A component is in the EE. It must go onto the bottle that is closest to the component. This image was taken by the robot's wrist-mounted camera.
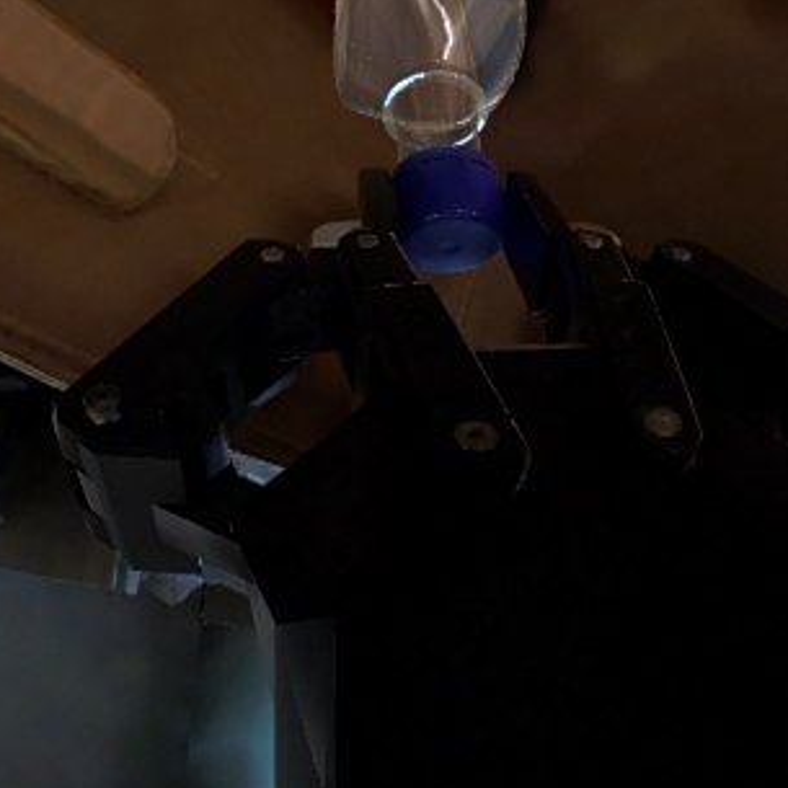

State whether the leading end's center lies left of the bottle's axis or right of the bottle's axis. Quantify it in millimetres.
Right, 0.4 mm
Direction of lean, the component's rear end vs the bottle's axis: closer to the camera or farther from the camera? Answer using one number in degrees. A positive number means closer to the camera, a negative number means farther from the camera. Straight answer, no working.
-3.7
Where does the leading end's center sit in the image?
(443, 179)
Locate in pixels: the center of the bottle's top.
(439, 158)
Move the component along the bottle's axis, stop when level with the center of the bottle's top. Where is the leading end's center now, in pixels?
(441, 157)
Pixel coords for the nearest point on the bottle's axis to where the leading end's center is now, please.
(442, 180)
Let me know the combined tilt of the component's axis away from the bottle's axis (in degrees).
3.7°
